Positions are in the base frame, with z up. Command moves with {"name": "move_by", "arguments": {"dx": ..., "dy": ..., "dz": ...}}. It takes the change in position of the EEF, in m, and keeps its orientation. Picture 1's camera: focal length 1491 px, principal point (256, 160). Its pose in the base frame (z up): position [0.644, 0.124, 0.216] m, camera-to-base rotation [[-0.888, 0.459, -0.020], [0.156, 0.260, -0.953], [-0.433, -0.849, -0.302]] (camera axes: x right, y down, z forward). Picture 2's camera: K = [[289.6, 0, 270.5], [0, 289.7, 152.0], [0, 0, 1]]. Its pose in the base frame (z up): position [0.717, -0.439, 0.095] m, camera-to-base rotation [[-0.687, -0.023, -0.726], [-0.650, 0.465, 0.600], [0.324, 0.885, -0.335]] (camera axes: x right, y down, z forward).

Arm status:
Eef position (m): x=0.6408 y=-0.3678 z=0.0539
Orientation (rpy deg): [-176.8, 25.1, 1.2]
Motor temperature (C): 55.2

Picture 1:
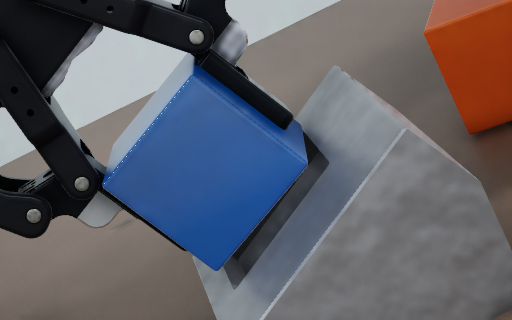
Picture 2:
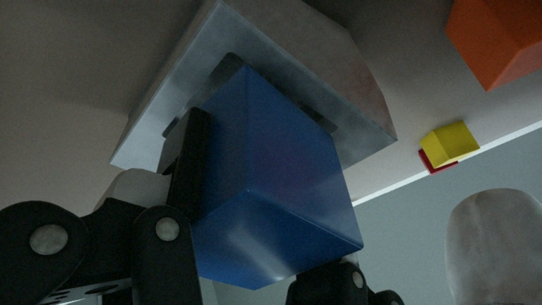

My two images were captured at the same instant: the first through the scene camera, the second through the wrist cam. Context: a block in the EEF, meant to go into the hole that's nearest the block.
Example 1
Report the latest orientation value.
[-176.8, 25.1, 1.2]
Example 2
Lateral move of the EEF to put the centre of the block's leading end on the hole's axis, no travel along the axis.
{"name": "move_by", "arguments": {"dx": 0.0008, "dy": 0.0007, "dz": -0.0004}}
